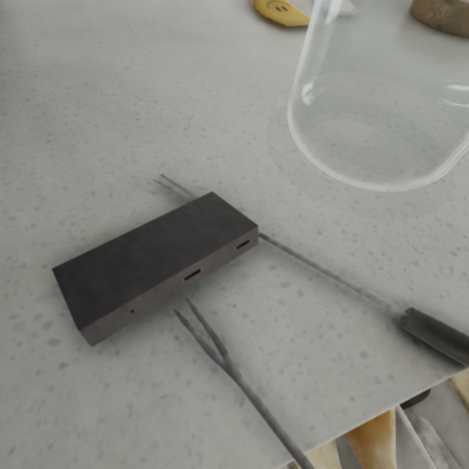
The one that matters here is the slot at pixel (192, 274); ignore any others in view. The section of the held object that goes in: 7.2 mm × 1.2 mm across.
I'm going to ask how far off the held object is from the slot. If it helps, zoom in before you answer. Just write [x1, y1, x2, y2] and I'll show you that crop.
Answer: [110, 240, 220, 350]
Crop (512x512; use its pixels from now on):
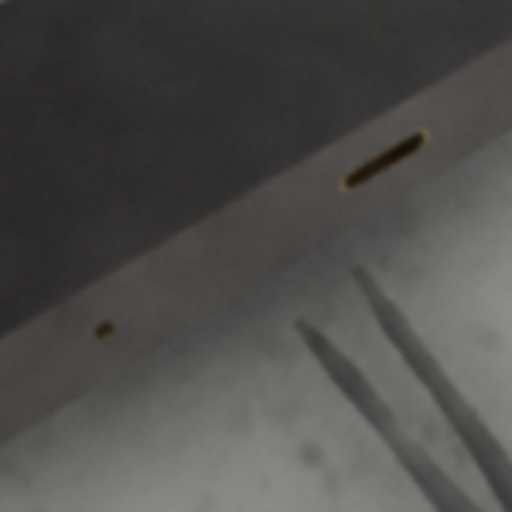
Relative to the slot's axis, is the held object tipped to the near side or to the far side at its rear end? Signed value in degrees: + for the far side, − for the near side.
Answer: +2
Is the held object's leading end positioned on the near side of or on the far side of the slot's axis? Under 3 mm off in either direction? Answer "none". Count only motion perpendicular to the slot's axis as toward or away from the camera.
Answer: none
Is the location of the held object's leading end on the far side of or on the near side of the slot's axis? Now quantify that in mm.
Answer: 0.1 mm to the far side
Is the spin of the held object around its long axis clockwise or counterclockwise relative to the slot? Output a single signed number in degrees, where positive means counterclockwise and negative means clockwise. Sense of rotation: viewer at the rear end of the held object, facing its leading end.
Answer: +17
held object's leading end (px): (327, 294)
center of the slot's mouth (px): (384, 161)
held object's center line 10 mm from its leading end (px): (396, 383)
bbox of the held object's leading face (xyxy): [293, 263, 361, 326]
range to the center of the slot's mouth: 11.9 cm
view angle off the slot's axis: 52°
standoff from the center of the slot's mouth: 6.5 mm
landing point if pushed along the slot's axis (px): (287, 243)
